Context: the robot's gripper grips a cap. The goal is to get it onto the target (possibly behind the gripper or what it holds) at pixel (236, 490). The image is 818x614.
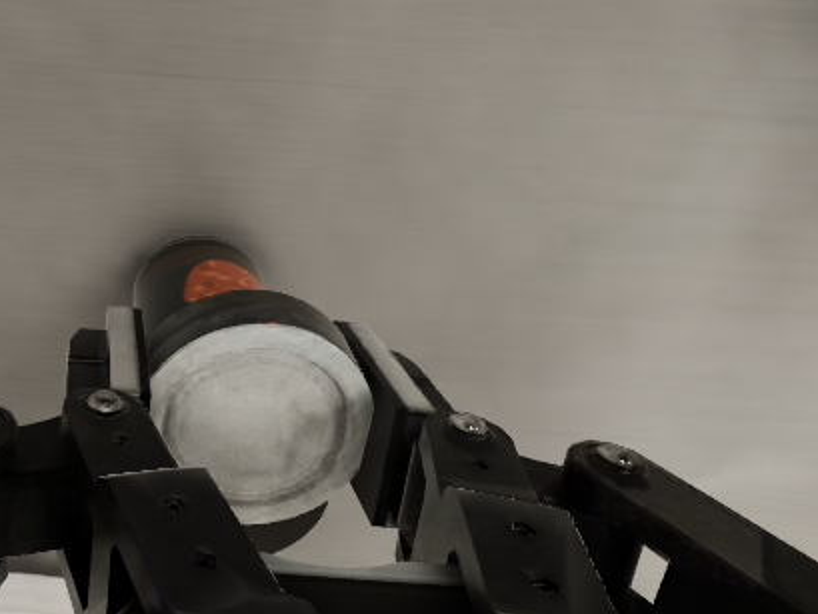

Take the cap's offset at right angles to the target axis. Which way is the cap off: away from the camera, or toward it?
toward
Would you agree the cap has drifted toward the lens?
Yes
